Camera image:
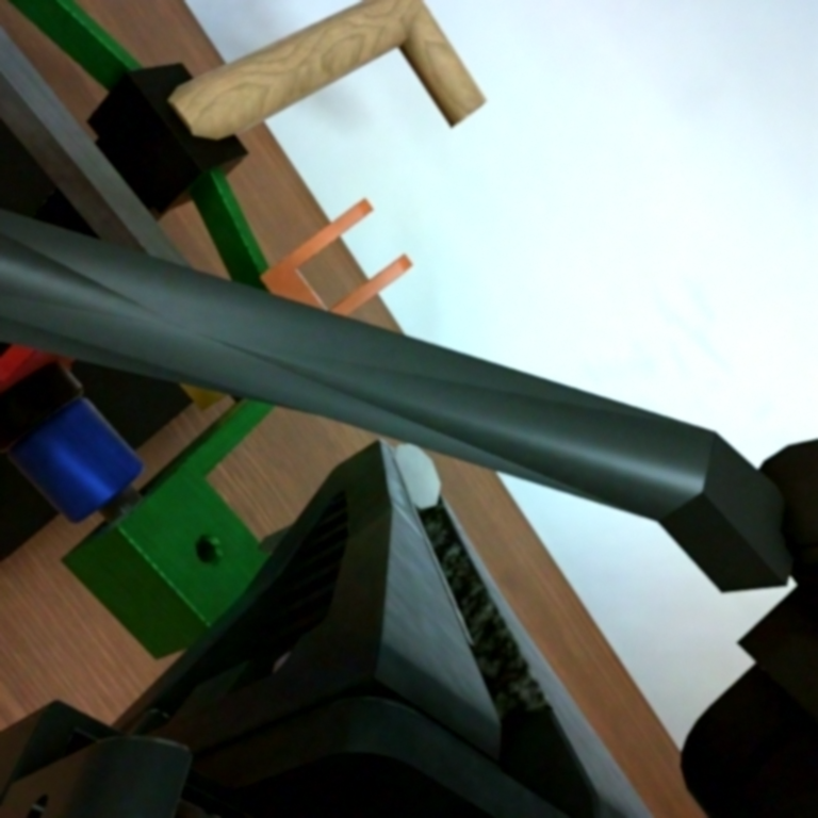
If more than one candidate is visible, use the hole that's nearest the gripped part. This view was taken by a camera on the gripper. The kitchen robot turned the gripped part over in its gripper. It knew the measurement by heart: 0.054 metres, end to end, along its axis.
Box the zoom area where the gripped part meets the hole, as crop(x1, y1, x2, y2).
crop(180, 510, 300, 630)
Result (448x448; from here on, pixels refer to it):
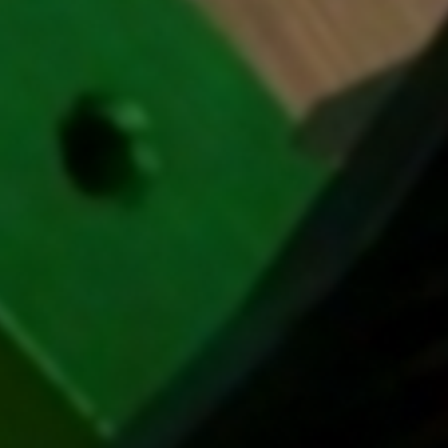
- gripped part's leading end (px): [296, 146]
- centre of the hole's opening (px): [108, 150]
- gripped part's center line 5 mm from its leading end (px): [342, 124]
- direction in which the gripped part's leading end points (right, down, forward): [-0.73, 0.40, 0.56]
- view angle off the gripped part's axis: 41 degrees
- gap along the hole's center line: 8.1 mm
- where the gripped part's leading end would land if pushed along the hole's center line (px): [223, 180]

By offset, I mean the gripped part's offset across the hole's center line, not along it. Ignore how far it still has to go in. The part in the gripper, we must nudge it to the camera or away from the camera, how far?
To the camera, 7.8 mm.

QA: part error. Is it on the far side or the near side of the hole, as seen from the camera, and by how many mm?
Far side, 7.8 mm

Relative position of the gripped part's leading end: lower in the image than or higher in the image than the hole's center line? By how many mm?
lower, 5.2 mm

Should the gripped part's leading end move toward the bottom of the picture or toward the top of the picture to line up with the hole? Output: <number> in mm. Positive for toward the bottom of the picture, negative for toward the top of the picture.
-5.2
